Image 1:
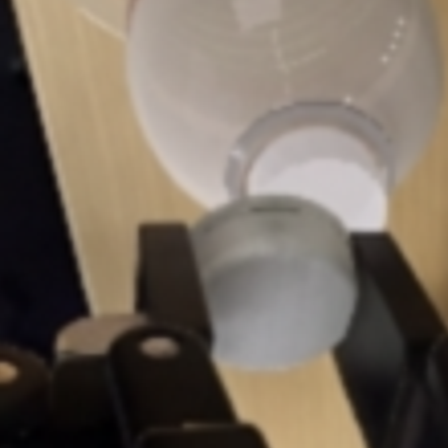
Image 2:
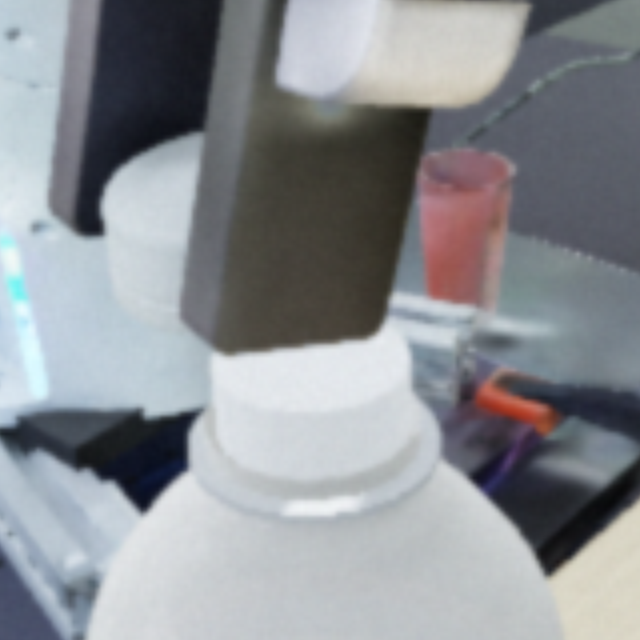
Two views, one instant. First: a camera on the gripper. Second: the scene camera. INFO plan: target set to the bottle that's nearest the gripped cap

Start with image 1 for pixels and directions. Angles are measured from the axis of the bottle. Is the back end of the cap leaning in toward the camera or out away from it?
away

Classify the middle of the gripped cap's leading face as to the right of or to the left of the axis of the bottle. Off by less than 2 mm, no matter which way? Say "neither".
left

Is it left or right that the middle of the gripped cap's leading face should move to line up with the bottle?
right
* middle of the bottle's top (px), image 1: (319, 217)
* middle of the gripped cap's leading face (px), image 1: (264, 261)
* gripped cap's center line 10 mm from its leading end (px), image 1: (270, 308)
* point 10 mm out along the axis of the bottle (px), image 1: (327, 255)
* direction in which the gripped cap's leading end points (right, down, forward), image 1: [-0.01, -0.66, 0.75]
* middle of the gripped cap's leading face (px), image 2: (236, 267)
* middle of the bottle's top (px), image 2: (309, 356)
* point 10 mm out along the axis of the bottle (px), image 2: (306, 276)
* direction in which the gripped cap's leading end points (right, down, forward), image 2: [0.13, 0.83, 0.54]
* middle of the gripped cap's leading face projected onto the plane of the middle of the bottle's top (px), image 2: (241, 331)
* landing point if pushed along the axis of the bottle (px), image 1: (259, 229)

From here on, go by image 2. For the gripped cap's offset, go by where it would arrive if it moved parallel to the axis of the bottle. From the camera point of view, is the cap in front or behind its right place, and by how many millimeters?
Behind, 6 mm
